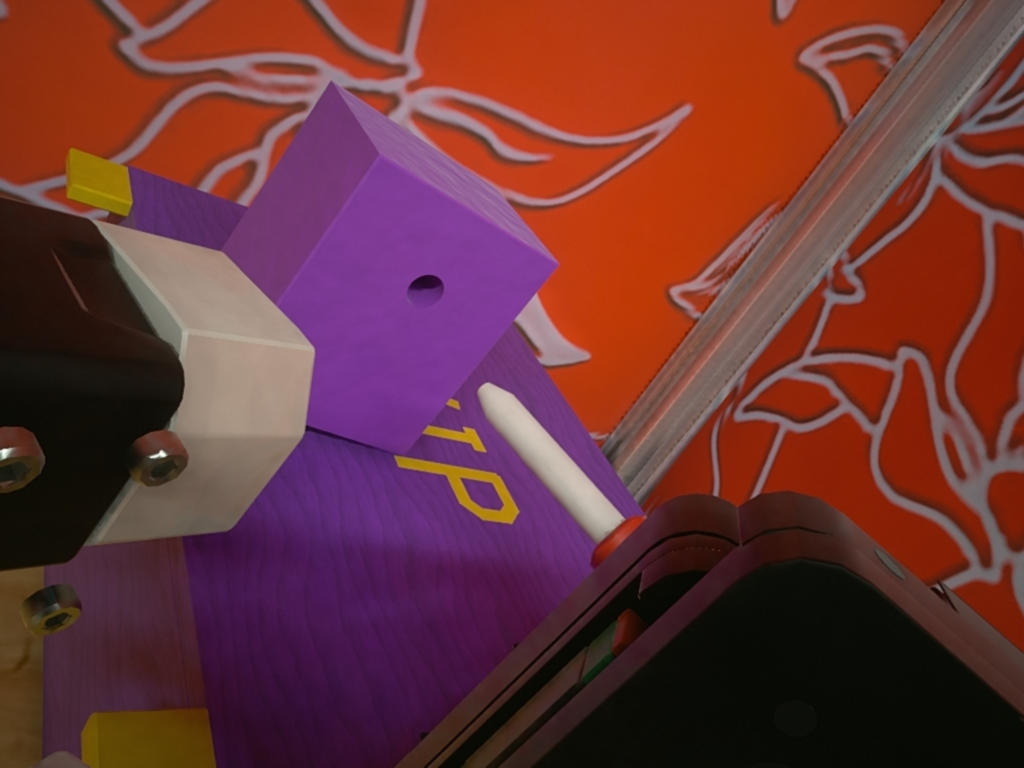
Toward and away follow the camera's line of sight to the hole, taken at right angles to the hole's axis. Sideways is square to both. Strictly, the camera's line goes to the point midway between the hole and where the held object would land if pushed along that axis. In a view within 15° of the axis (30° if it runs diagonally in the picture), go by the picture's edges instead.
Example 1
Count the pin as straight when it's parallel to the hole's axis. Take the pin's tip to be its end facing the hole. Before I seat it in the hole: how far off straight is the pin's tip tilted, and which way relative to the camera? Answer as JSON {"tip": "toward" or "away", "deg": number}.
{"tip": "toward", "deg": 22.8}
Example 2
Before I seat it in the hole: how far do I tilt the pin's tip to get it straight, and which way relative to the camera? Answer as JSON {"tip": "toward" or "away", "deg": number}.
{"tip": "away", "deg": 22.8}
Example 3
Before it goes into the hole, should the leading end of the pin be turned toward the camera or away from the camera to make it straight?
away
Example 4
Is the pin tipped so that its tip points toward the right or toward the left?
Its tip points toward the left.
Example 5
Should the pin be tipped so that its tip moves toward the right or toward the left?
Its tip should move toward the right.
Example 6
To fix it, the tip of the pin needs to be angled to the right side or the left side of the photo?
It needs to be angled to the right side.
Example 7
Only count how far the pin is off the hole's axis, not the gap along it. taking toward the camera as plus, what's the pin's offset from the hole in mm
-7 mm
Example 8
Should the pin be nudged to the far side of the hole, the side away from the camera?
No
